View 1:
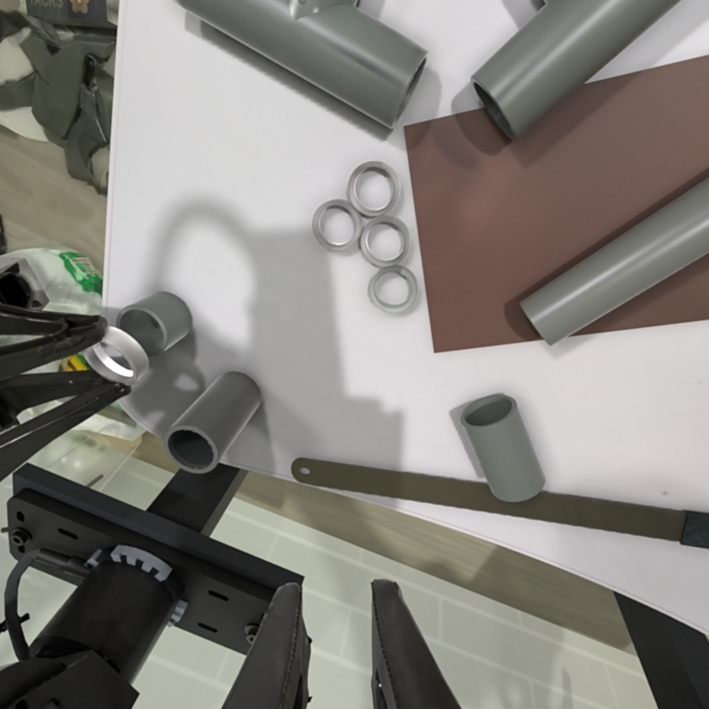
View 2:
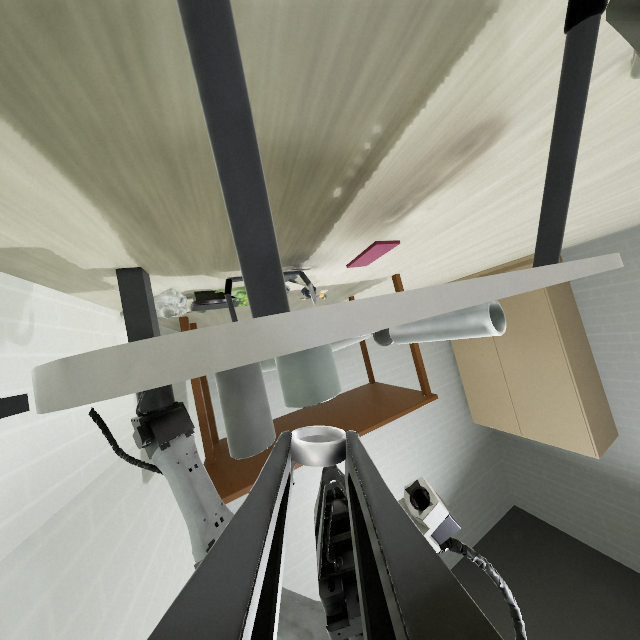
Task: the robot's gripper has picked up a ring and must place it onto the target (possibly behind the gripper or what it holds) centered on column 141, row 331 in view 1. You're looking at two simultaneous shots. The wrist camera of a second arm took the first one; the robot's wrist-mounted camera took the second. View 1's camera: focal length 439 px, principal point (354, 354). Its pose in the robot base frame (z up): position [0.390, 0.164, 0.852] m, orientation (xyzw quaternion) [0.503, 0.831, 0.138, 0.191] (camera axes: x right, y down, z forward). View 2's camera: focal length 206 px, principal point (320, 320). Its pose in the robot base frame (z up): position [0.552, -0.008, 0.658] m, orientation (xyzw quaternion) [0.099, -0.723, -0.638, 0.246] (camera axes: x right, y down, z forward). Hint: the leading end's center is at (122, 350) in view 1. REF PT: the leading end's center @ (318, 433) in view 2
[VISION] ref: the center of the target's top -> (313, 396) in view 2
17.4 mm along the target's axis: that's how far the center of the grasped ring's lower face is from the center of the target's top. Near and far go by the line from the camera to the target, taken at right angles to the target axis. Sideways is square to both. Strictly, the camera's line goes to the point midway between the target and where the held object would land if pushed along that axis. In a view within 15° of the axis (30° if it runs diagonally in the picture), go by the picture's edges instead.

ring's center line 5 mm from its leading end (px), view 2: (318, 445)
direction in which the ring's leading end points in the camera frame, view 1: [0.31, -0.61, 0.73]
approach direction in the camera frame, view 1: [0.18, -0.42, 0.89]

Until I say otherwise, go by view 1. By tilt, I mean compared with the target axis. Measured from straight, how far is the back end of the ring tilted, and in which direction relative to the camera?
14°, away from the camera

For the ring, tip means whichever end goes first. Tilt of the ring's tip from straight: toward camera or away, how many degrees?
Toward, 14°
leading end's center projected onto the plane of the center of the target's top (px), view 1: (146, 335)
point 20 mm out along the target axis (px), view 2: (323, 441)
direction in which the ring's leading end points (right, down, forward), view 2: [0.00, -0.98, 0.22]
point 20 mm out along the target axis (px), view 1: (112, 349)
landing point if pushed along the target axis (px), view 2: (310, 395)
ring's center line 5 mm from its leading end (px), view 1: (114, 358)

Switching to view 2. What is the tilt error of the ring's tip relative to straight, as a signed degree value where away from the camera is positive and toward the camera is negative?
+7°

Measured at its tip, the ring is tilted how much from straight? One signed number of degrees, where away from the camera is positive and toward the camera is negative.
+7°
